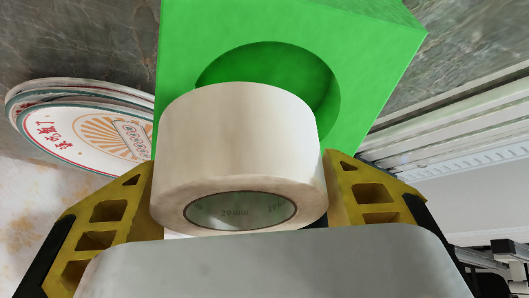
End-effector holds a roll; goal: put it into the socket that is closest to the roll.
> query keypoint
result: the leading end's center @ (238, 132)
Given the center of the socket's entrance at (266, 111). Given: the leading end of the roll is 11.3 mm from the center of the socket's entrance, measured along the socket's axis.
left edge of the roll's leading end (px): (161, 137)
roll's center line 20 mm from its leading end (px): (239, 174)
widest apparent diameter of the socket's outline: 151 px
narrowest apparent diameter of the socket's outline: 121 px
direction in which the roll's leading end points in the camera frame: [-0.06, -0.86, 0.51]
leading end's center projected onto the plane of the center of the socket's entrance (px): (238, 116)
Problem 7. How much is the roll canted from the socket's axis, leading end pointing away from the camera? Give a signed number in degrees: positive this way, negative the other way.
-16
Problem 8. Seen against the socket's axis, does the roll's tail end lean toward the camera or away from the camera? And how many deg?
16° away
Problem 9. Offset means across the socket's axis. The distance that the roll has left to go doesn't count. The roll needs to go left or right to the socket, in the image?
Right
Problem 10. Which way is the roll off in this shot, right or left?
It's off to the left.
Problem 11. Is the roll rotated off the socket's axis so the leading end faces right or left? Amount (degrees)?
0°
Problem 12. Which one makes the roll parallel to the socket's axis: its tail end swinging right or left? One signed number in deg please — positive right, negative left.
0
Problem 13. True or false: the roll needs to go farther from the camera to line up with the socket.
False
